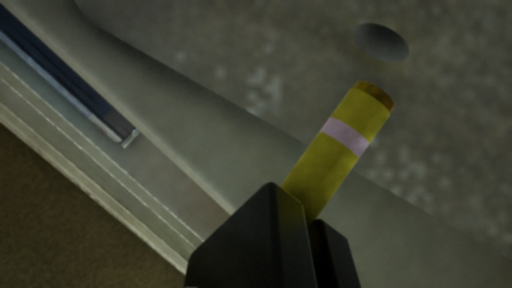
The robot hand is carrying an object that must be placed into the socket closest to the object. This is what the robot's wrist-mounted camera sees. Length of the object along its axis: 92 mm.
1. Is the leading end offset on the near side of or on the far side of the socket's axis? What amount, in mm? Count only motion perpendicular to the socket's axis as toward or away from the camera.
far side, 7 mm

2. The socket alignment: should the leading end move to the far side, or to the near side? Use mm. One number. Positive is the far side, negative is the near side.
-7
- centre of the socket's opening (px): (380,43)
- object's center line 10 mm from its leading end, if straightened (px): (350,140)
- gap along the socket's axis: 4 mm
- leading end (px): (376,92)

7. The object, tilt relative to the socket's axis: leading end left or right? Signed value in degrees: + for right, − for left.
6.8

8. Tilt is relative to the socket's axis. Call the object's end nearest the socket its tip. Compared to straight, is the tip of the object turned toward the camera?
Yes

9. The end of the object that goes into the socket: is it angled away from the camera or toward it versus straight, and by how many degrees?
Toward the camera, 10.6°
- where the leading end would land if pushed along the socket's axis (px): (387,72)
